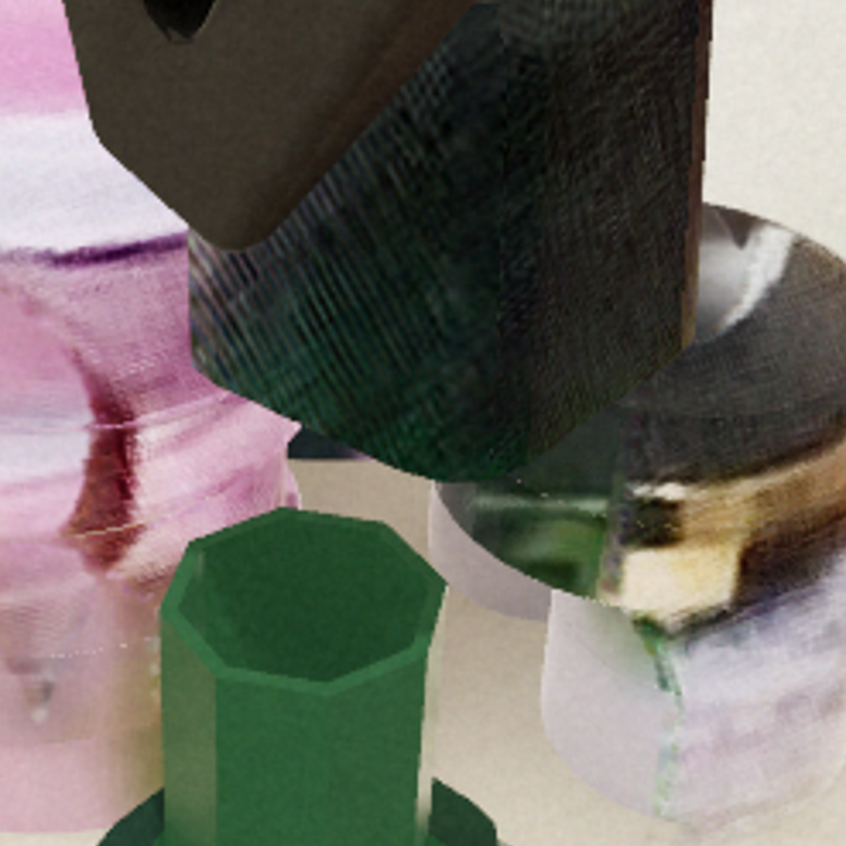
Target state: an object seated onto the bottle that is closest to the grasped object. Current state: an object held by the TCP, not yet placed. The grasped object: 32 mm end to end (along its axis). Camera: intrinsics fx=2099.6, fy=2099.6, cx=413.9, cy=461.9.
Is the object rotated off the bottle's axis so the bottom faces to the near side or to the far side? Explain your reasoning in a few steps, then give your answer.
If it were straight, the object would be seen about 56° from end-on
It's seen about 60° from end-on
Its top leans 60 - 56 = 4° to the far side, so its bottom points to the near side
=> near side

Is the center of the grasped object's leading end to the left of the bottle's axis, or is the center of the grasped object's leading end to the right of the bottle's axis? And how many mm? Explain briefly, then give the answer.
Bottom at (443, 339), bottle at (305, 596)
Gap along the axis ≈ 28.7 mm
Pushed straight on, it lands at (422, 635)
Its miss has a component of 119.5 px right
Scale that way ≈ 12.29 px/mm
Offset = 119.5 / 12.29 = 9.7 mm
=> right, 9.7 mm

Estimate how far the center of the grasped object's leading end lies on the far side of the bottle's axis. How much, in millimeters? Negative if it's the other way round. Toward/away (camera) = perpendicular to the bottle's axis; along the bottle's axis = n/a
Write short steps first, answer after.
Bottom at (443, 339), bottle at (305, 596)
Gap along the axis ≈ 28.7 mm
Pushed straight on, it lands at (422, 635)
Its miss has a component of 34.4 px to the near side
Scale that way ≈ 8.11 px/mm
Offset = 34.4 / 8.11 = 4.2 mm
=> -4.2

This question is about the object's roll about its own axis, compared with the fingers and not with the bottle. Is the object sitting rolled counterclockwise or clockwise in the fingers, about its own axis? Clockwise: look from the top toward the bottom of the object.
counterclockwise

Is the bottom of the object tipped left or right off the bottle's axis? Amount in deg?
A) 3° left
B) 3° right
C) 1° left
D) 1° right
B

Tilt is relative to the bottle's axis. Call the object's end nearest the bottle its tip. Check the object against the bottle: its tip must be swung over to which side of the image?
Left
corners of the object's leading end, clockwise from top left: (154, 356), (421, 208), (725, 323), (471, 504)
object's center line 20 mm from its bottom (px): (447, 82)
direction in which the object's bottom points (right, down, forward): [0.00, 0.83, 0.56]
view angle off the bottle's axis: 49°
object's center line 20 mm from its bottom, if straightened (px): (461, 90)
